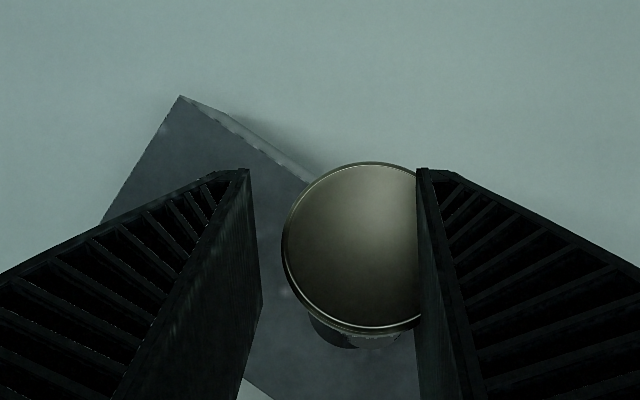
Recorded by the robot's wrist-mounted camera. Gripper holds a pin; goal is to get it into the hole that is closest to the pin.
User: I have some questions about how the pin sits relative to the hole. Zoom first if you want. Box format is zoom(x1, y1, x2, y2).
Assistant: zoom(280, 170, 510, 400)
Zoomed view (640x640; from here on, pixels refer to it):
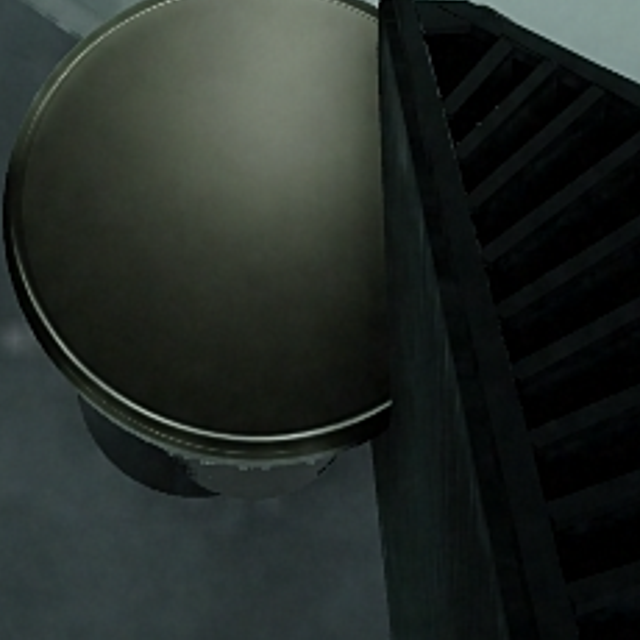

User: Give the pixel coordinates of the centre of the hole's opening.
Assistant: (192, 382)

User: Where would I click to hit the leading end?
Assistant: (250, 393)

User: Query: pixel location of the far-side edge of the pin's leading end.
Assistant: (242, 499)

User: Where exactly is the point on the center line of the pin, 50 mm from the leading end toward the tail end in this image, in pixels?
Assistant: (250, 264)

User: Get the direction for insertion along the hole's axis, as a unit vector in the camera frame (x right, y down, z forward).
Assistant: [0.10, -0.06, 0.99]

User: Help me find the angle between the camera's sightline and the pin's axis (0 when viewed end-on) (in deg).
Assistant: 8.9°

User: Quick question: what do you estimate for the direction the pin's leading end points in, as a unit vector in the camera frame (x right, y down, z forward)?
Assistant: [0.09, 0.37, 0.93]

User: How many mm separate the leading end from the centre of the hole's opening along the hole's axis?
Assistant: 9 mm

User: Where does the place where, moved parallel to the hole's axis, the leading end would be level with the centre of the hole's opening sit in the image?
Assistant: (250, 368)

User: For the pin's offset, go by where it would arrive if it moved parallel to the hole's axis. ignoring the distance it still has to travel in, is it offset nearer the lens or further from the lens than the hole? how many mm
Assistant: nearer the lens, 2 mm

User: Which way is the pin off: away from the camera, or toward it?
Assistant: toward

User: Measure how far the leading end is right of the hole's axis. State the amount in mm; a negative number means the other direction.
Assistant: 6

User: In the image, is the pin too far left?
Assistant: No

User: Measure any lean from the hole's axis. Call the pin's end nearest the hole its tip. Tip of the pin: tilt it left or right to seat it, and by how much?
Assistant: Left by 1.8°

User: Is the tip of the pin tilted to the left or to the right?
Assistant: The tip is tilted to the right.

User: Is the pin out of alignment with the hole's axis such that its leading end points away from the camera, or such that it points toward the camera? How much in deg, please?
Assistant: Away, 24.7°

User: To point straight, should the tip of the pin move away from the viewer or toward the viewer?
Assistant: toward

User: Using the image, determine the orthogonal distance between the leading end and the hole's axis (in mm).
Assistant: 6 mm
